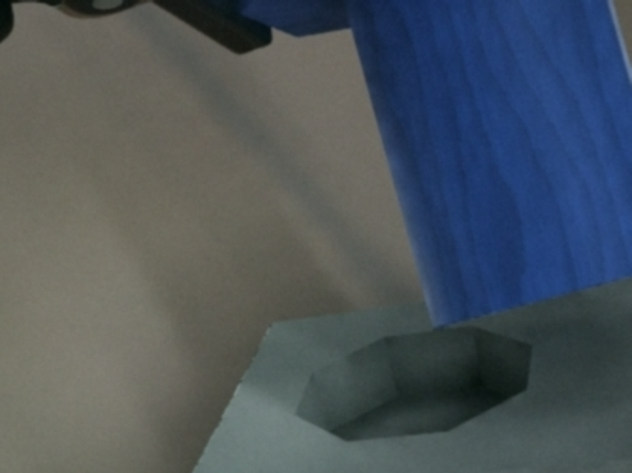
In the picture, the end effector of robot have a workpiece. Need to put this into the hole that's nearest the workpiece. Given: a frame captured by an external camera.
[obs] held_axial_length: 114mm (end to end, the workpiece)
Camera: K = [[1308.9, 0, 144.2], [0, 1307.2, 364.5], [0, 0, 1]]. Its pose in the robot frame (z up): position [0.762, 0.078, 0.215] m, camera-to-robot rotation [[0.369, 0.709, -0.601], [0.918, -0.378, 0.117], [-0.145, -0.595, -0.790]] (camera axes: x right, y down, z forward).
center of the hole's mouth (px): [412, 380]
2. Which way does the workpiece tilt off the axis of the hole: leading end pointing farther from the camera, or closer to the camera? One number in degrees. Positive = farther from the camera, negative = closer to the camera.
-23.5
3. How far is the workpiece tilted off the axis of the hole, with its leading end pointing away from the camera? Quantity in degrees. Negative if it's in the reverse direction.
-23.5
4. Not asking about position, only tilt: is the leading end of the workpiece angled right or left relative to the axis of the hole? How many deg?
3.7° right
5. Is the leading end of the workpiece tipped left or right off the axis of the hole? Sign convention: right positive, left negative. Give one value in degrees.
+3.7
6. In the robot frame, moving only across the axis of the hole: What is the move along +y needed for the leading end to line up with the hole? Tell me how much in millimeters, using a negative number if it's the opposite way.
-20.1
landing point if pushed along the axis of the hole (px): [569, 357]
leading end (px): [558, 296]
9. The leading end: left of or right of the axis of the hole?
right
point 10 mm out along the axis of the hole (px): [399, 321]
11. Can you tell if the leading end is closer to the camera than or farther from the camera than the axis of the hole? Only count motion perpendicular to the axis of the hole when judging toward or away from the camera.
closer
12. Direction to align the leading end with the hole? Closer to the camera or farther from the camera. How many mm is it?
2.2 mm farther
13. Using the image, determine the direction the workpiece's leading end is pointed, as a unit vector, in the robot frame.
[0.80, -0.13, -0.59]
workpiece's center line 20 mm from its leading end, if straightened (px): [535, 165]
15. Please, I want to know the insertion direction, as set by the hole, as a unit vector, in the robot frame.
[0.51, -0.04, -0.86]
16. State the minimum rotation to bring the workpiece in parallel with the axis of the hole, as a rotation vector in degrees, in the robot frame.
[6, 23, 2]
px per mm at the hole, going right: 6.7
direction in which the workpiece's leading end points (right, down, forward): [0.26, 0.97, -0.03]
